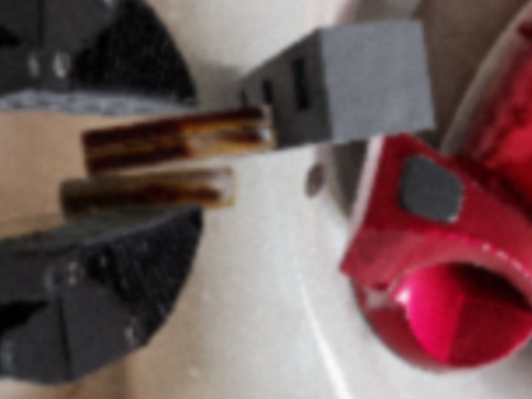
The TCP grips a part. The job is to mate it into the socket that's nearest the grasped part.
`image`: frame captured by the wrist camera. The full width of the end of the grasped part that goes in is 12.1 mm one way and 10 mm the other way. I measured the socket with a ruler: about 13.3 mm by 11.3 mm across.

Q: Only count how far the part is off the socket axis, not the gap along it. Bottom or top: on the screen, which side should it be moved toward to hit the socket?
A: top
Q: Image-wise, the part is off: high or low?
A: Low
